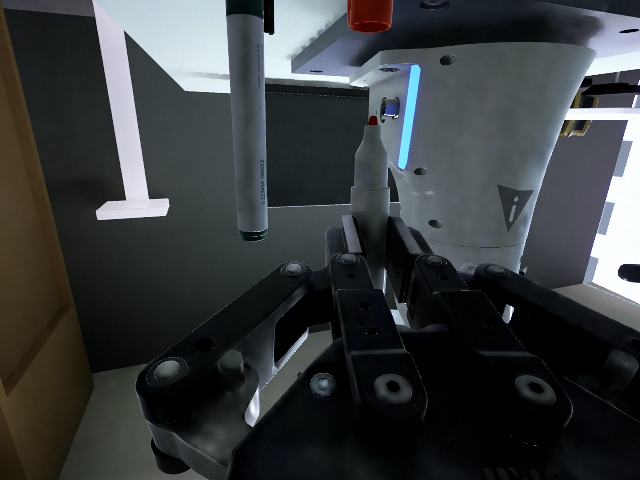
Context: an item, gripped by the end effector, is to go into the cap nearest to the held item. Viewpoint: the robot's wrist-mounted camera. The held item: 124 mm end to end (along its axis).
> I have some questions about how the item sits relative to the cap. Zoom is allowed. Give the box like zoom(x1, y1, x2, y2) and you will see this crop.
zoom(250, 0, 470, 220)
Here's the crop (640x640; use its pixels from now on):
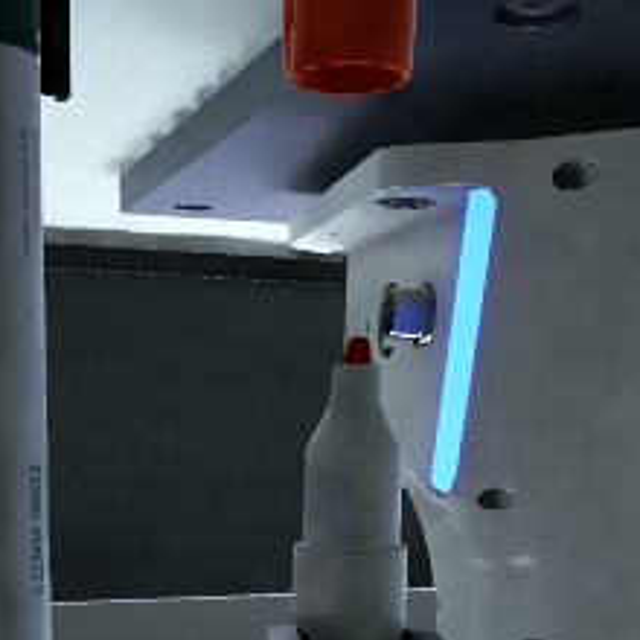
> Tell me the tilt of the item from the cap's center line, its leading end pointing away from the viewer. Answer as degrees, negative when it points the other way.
4.2
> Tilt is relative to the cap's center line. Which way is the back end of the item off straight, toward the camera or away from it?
Toward the camera, by 4.2°.
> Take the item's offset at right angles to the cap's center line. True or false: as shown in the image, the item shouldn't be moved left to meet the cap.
False
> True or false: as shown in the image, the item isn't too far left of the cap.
True
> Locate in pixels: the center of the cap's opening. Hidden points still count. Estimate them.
(349, 78)
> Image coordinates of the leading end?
(358, 336)
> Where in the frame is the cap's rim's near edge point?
(349, 63)
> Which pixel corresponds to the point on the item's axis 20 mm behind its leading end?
(353, 477)
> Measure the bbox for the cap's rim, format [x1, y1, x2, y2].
[297, 63, 402, 92]
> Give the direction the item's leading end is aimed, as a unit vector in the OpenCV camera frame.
[0.01, -0.97, -0.24]
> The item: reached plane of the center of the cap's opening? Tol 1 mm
No
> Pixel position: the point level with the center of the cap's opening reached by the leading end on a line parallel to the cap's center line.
(374, 67)
